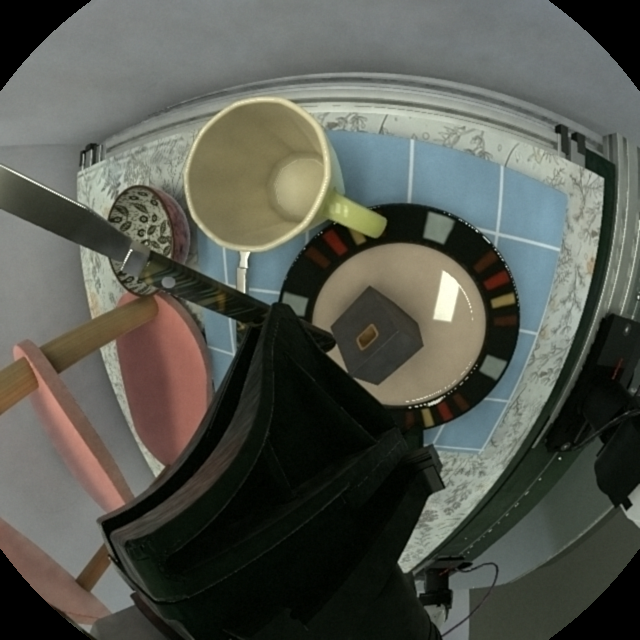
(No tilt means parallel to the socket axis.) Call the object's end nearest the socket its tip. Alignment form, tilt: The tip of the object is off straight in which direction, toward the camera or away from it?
The tip is off straight by 12° away from the camera.
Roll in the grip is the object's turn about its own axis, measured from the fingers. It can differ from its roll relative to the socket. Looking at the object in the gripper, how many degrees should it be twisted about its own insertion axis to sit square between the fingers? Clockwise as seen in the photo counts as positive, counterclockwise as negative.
8°
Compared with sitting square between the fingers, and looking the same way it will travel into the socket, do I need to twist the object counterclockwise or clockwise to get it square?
clockwise
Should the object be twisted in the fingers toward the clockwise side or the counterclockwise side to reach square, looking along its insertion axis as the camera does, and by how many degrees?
the clockwise side, 8 degrees
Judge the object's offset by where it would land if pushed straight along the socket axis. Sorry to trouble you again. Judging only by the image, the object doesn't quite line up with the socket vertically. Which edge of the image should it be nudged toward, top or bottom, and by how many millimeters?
Top, 14.6 mm
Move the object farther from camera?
Yes
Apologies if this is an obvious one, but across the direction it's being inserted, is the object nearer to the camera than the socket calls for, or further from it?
nearer
